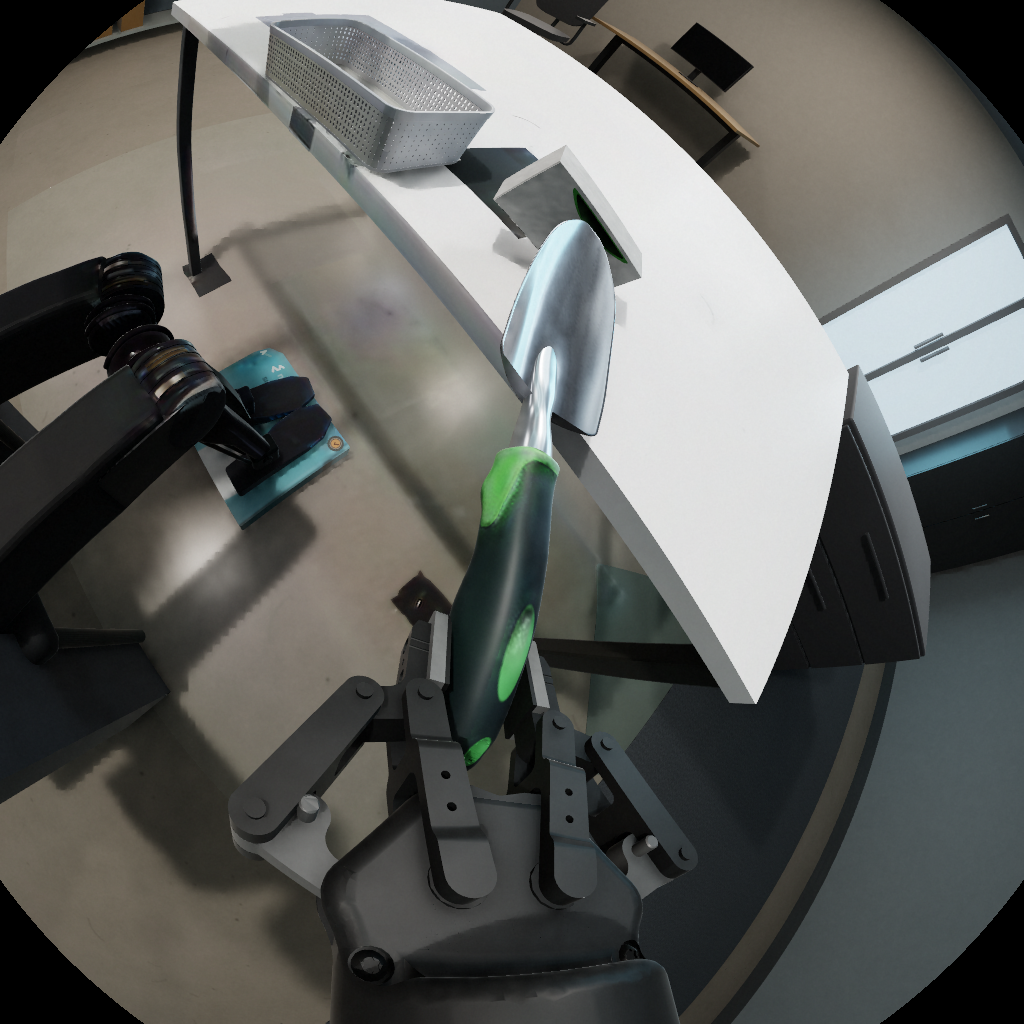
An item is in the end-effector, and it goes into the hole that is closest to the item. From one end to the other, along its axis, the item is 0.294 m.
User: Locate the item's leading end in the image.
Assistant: [593, 230]

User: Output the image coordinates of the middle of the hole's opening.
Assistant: [596, 229]

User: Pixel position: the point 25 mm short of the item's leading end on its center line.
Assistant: [585, 254]

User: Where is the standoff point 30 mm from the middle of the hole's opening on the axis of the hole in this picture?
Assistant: [592, 252]

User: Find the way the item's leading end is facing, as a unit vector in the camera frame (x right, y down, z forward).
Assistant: [0.28, -0.93, 0.24]

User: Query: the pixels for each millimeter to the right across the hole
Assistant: 1.6

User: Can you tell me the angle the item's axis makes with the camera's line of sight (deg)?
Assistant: 38°

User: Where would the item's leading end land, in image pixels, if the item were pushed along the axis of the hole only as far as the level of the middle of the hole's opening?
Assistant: [594, 221]

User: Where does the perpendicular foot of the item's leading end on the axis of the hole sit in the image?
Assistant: [595, 238]

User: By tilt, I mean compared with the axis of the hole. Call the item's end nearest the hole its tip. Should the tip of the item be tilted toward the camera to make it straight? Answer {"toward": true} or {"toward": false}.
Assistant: {"toward": false}

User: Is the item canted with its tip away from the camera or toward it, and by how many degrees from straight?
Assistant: Tip toward the camera, 8°

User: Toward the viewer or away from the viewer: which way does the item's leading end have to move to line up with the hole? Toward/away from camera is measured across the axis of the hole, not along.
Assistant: away

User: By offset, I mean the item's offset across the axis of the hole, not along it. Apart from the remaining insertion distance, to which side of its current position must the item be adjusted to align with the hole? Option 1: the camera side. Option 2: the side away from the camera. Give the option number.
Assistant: 2

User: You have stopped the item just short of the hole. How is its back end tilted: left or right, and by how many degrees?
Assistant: Left, 5°

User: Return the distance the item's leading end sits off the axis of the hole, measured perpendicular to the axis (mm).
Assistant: 5.8 mm
